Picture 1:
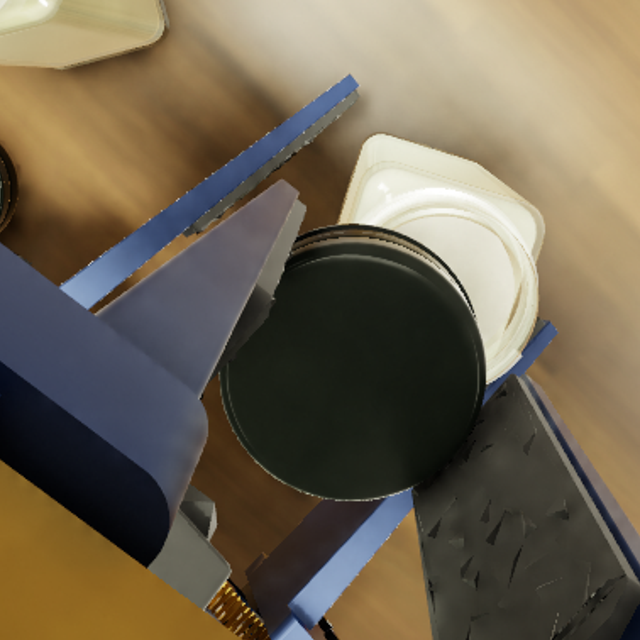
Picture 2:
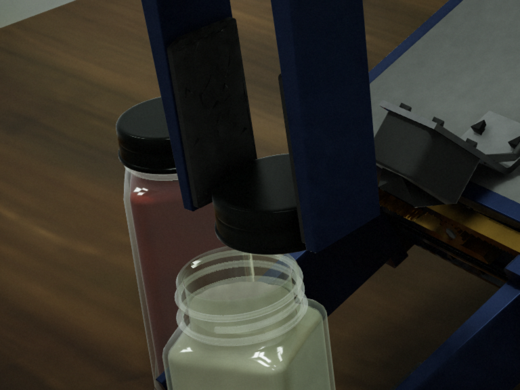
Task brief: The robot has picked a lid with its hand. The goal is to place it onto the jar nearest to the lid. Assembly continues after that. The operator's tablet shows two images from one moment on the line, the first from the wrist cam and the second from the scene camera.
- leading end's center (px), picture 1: [352, 346]
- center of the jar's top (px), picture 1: [441, 301]
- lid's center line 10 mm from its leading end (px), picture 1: [353, 370]
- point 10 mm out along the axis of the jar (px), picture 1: [447, 319]
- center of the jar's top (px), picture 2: [236, 271]
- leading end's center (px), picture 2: [286, 221]
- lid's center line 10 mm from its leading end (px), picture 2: [281, 190]
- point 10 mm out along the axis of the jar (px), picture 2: [232, 241]
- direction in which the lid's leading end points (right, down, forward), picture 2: [0.14, 0.89, 0.43]
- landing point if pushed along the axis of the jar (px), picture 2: [291, 263]
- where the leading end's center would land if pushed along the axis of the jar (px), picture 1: [354, 320]
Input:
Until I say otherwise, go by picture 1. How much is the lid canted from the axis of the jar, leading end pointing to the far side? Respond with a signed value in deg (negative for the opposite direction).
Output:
0
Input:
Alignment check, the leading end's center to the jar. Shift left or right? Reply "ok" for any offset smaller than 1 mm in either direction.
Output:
right
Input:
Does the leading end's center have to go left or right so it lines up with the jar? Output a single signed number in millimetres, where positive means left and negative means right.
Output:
-16.1
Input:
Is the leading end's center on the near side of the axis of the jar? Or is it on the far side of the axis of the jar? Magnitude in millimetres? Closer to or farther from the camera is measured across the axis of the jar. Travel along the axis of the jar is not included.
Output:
1.4 mm to the far side
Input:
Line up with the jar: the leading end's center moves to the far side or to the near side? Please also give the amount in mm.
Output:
1.4 mm to the near side
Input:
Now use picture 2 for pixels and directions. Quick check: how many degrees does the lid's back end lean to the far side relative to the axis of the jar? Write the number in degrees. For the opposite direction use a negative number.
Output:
0
